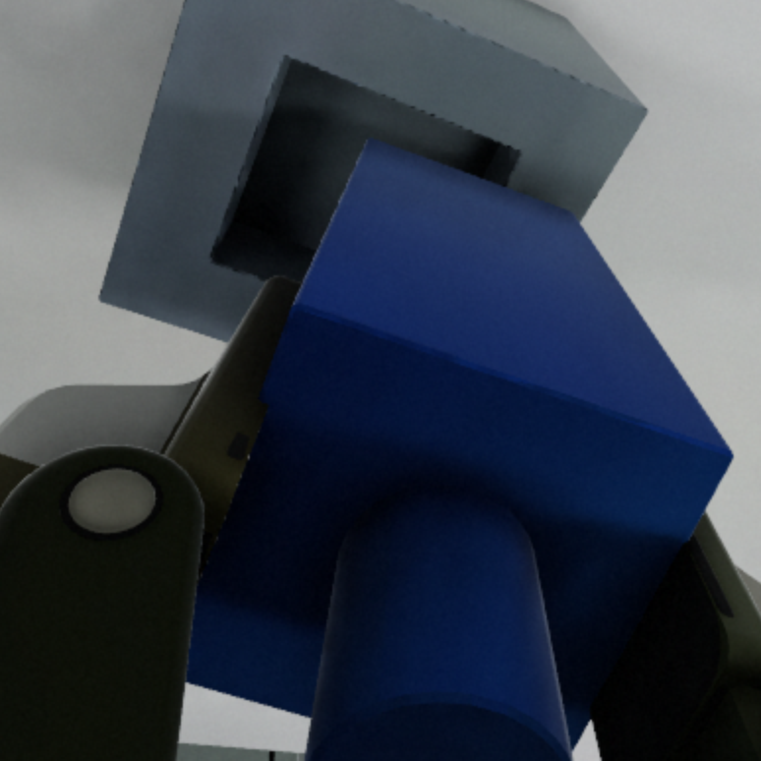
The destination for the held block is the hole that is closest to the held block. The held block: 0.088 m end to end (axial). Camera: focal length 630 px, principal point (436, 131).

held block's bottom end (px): (433, 271)
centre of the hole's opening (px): (360, 209)
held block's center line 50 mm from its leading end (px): (434, 434)
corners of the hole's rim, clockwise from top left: (283, 54), (523, 152), (423, 335), (208, 262)
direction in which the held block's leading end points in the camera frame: [-0.01, -0.21, 0.98]
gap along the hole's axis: 7.5 mm
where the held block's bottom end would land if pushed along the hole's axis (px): (433, 250)
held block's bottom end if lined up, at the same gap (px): (356, 228)

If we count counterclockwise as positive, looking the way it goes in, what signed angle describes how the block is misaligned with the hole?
3°

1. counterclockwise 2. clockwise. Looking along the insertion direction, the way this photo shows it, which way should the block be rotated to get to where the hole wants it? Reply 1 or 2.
2

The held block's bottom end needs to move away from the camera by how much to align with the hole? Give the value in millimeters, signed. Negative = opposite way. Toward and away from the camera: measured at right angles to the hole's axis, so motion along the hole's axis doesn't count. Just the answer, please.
-9.0

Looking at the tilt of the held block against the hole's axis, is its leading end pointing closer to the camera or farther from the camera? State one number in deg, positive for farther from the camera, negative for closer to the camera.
11

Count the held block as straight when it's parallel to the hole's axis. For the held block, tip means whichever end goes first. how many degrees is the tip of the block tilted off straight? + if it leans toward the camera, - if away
-11°
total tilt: 11°
